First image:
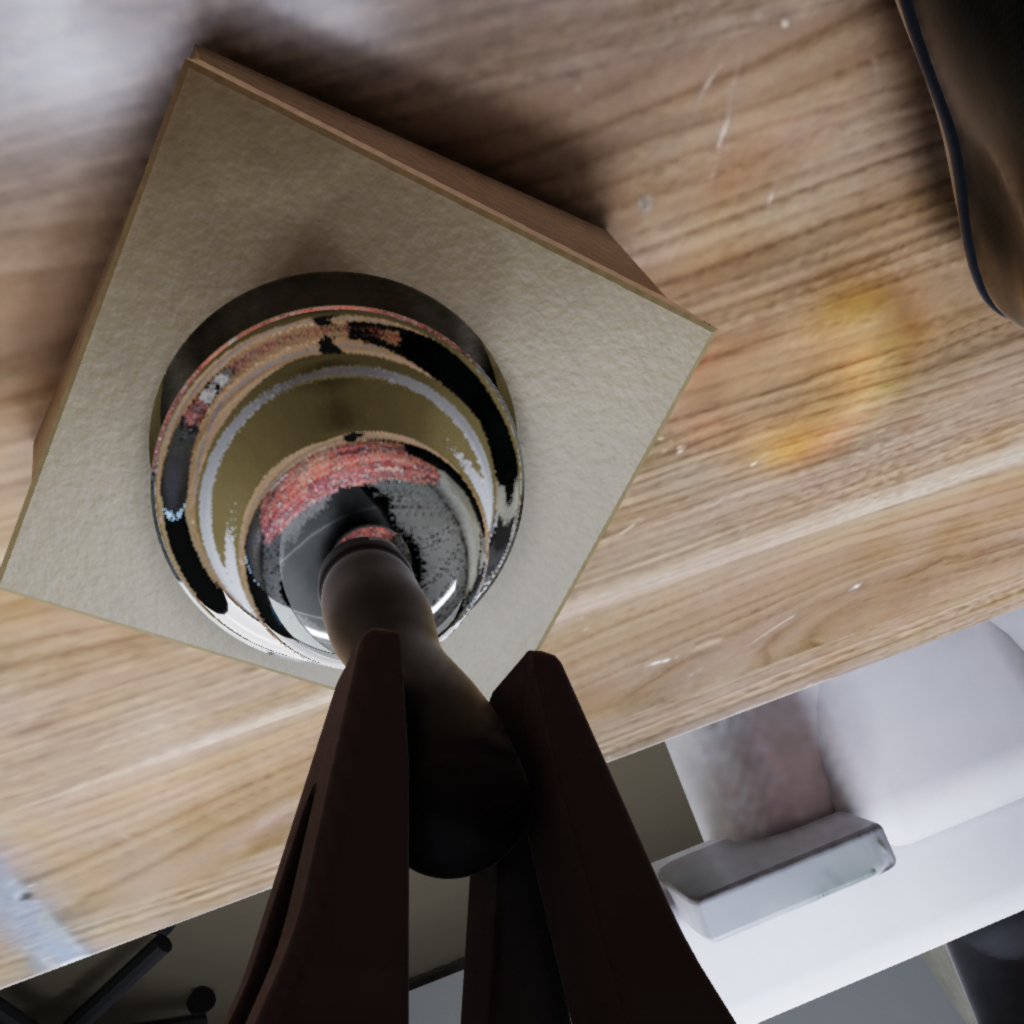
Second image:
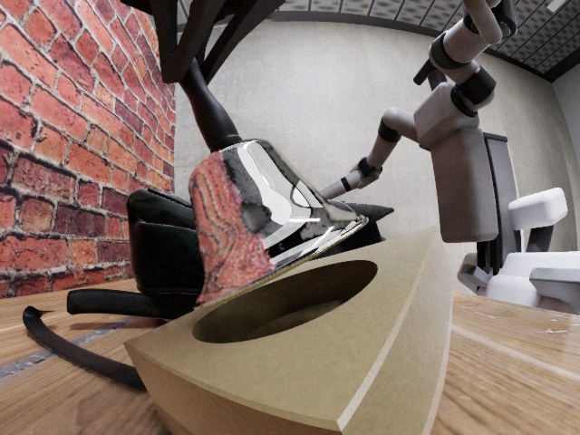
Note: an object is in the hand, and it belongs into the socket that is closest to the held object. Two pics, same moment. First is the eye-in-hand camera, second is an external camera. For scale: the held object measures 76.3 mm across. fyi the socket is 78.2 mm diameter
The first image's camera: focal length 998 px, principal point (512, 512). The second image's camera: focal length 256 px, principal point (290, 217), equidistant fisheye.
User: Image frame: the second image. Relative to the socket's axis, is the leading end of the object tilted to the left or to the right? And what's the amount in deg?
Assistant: right, 7.5°
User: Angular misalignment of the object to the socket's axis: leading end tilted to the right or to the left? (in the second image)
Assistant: right
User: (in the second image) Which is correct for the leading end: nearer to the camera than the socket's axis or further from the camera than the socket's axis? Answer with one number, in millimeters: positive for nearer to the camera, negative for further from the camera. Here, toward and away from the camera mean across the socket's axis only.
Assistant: +0.9
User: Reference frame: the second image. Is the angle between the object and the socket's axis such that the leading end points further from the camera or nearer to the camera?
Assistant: nearer
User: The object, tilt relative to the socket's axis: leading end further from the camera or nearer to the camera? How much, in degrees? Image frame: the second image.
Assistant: nearer, 4.5°
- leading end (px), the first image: (345, 491)
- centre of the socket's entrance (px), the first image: (340, 454)
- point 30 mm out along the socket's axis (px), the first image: (347, 509)
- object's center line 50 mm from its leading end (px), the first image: (369, 564)
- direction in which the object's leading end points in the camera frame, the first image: [-0.23, -0.26, 0.94]
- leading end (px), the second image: (283, 267)
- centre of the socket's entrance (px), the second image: (282, 295)
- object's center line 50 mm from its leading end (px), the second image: (229, 161)
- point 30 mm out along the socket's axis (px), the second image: (257, 225)
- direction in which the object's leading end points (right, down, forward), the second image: [0.47, 0.88, -0.11]
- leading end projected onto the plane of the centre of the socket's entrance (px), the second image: (292, 292)
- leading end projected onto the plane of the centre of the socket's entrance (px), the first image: (342, 472)
